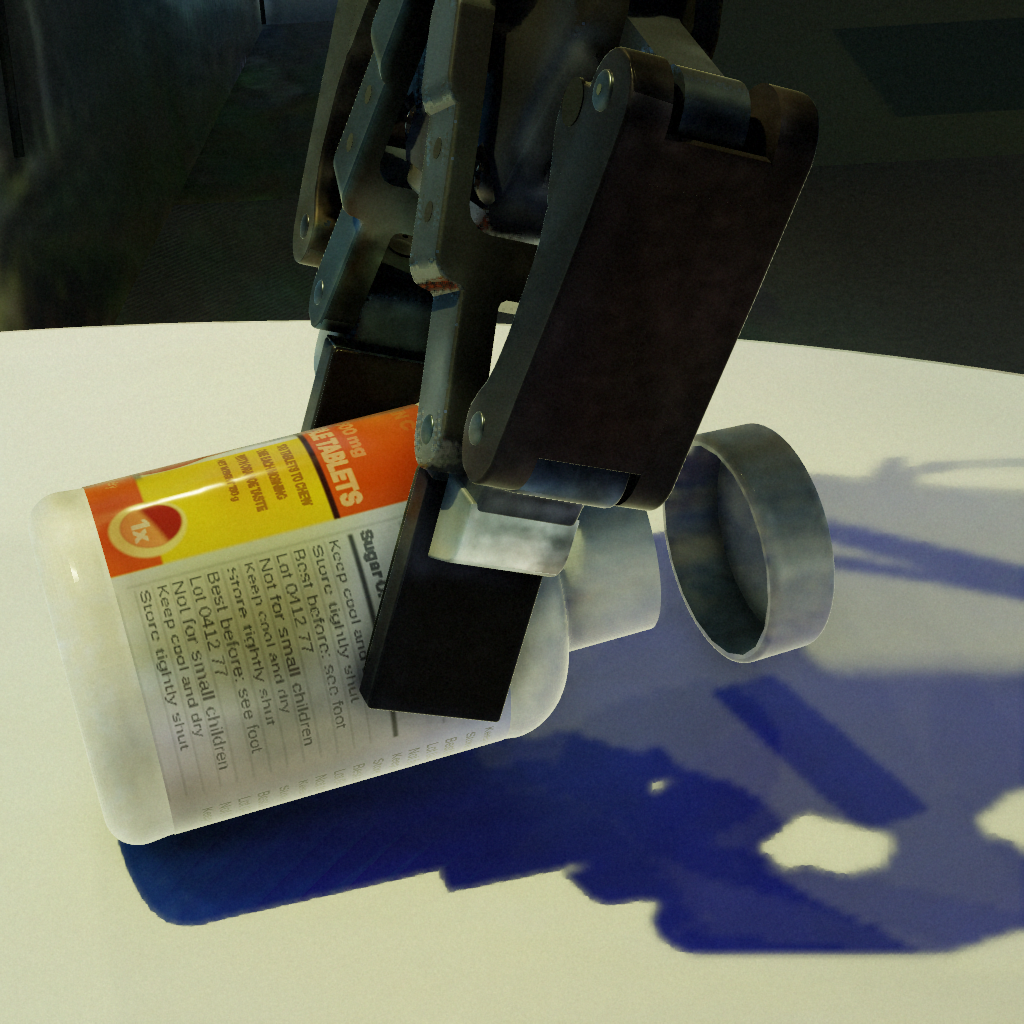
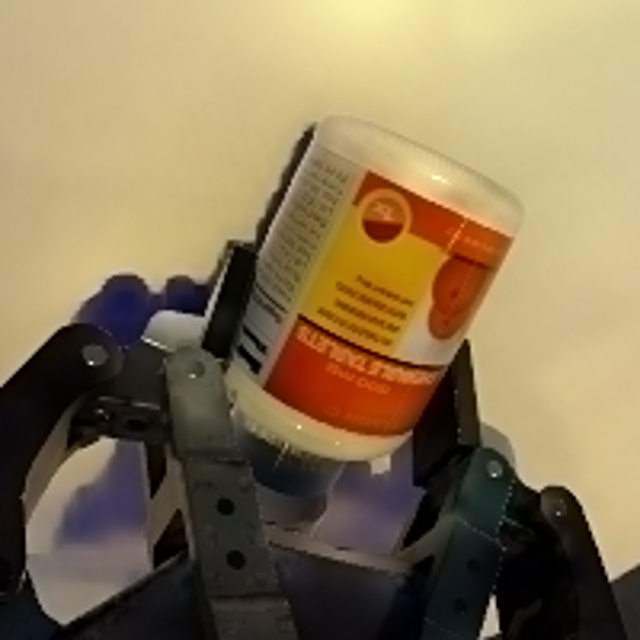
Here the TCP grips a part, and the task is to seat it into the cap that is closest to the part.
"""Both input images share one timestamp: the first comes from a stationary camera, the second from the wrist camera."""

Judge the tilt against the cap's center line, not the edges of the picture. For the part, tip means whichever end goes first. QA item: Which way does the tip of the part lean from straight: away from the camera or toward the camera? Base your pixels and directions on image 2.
The tip leans 6° toward the camera.
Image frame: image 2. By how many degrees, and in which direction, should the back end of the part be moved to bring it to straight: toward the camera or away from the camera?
6°, toward the camera
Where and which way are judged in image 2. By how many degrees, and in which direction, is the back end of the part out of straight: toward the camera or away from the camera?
6°, away from the camera
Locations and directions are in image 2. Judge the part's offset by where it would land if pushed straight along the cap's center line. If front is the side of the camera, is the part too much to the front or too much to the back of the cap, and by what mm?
Too much to the front, 9.7 mm.
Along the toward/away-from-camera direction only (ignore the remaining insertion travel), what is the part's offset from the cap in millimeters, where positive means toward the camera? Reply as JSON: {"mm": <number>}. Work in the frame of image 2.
{"mm": 9.7}
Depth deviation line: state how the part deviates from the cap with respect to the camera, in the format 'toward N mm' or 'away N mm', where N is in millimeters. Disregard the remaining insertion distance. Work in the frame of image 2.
toward 9.7 mm
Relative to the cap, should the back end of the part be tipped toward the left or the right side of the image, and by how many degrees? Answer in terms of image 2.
Toward the left side, 5 degrees
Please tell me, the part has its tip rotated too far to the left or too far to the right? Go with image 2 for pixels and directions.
Too far to the left.
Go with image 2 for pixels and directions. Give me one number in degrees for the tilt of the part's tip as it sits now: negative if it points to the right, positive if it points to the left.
+5°
